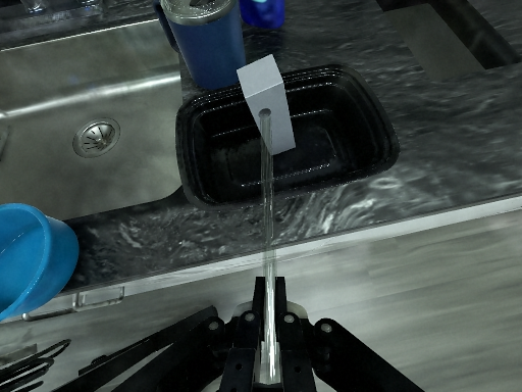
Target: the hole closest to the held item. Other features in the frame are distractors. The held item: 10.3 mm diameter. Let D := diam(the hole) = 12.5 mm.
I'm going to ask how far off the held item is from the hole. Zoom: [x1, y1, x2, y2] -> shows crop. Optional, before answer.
[210, 80, 320, 190]
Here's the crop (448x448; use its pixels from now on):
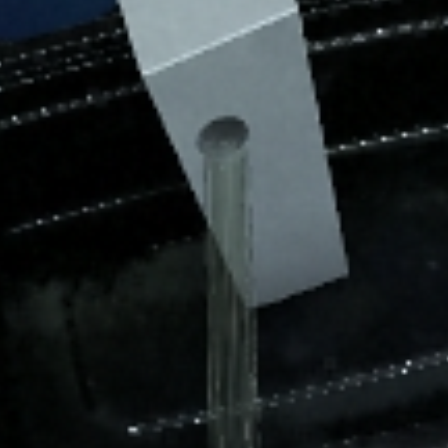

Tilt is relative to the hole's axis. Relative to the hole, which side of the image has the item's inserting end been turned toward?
Right

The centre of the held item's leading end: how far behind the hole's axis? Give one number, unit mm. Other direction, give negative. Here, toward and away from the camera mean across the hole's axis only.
0.7
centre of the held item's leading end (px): (226, 152)
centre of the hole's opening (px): (222, 137)
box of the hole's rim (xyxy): [196, 116, 248, 157]
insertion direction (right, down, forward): [-0.25, -0.90, 0.35]
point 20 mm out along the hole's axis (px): (245, 205)
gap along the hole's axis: 3.8 mm
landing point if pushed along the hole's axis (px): (222, 140)
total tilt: 14 deg
